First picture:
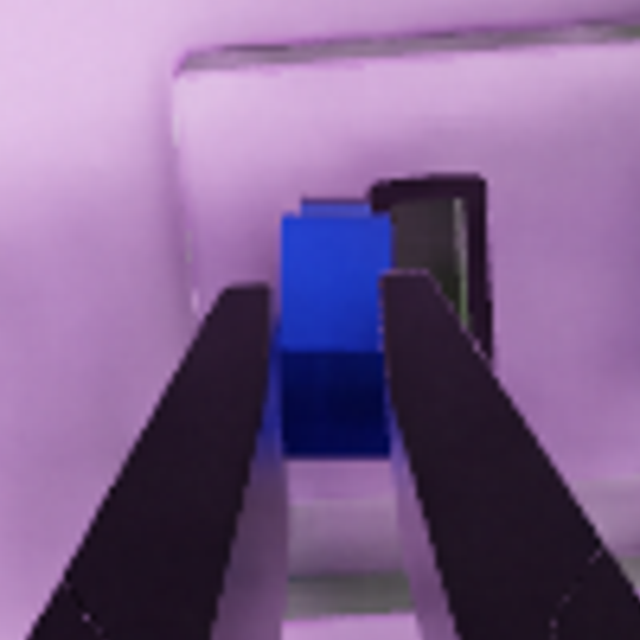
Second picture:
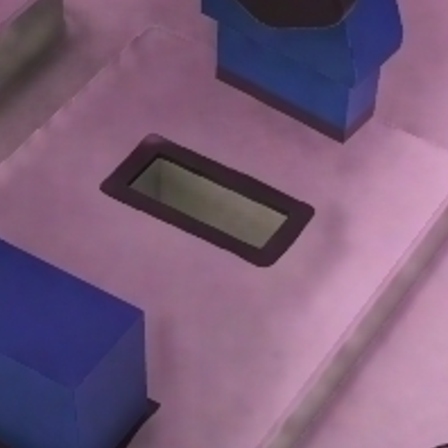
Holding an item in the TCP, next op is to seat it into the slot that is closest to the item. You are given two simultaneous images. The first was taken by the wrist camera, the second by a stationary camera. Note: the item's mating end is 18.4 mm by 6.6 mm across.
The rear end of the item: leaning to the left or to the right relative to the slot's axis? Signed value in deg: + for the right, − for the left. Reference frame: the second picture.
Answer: 0

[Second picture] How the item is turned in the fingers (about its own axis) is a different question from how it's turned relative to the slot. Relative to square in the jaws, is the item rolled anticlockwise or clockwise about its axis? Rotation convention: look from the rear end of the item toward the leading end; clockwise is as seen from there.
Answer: Clockwise

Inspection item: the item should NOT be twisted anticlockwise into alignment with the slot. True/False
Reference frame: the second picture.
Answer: False

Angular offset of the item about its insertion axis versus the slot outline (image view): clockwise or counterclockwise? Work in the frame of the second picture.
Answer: clockwise

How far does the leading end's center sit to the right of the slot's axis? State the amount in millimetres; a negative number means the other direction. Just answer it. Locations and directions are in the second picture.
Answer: 9

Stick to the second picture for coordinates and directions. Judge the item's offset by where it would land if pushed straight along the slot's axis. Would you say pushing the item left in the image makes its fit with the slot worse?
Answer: No

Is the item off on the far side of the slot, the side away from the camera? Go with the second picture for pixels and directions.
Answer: Yes
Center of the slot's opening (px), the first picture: [432, 288]
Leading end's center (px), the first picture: [333, 287]
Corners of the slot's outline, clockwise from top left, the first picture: [390, 202], [464, 197], [471, 370], [402, 375]
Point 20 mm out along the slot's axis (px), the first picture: [447, 366]
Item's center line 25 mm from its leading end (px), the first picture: [335, 400]
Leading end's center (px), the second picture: [293, 96]
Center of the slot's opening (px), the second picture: [208, 199]
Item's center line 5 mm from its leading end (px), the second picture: [297, 62]
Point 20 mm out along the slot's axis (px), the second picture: [212, 67]
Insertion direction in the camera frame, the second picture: [-0.05, 0.60, 0.80]
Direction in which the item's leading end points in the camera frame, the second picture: [-0.04, 0.60, 0.80]
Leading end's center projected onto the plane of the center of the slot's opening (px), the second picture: [287, 168]
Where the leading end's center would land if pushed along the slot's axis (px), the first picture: [333, 248]

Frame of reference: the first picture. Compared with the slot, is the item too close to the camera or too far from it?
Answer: Too close

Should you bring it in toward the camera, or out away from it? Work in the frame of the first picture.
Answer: Out away from it
